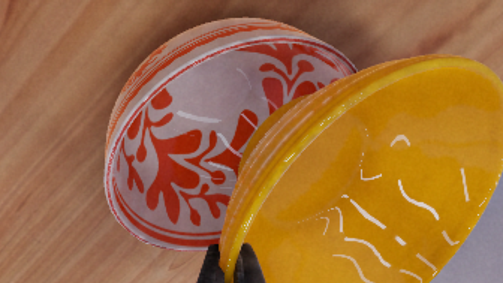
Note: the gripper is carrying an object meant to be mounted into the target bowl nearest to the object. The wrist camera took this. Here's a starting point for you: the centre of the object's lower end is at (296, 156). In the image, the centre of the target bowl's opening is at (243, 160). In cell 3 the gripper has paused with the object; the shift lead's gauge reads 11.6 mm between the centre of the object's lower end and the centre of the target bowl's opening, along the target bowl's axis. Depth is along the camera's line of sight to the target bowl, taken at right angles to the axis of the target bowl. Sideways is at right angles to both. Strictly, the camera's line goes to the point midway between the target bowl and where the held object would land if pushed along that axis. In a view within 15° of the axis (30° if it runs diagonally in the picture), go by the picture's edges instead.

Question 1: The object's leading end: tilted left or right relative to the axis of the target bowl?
Left
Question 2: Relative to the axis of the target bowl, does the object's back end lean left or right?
Right
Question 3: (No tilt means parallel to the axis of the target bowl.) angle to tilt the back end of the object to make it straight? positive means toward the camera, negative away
-2°
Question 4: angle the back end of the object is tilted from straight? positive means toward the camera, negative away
+2°
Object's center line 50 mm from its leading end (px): (379, 229)
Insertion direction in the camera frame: [-0.37, -0.72, 0.59]
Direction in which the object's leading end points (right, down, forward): [-0.53, -0.57, 0.63]
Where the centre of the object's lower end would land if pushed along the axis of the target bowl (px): (284, 137)
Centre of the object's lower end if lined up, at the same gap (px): (254, 179)
